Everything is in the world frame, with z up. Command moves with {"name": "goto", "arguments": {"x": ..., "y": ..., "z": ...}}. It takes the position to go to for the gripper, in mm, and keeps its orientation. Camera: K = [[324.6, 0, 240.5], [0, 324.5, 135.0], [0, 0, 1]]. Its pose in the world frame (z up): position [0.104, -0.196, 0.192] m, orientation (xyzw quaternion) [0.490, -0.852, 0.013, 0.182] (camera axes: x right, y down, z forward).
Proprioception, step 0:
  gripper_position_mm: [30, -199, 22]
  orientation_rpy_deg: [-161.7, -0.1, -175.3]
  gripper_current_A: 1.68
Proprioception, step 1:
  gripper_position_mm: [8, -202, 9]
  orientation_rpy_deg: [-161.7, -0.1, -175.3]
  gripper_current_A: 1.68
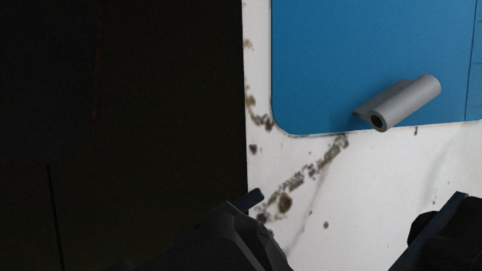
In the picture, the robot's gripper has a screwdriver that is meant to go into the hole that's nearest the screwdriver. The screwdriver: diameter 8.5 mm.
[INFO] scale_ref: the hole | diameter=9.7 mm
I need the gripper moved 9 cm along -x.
{"name": "goto", "arguments": {"x": -82, "y": -202, "z": 9}}
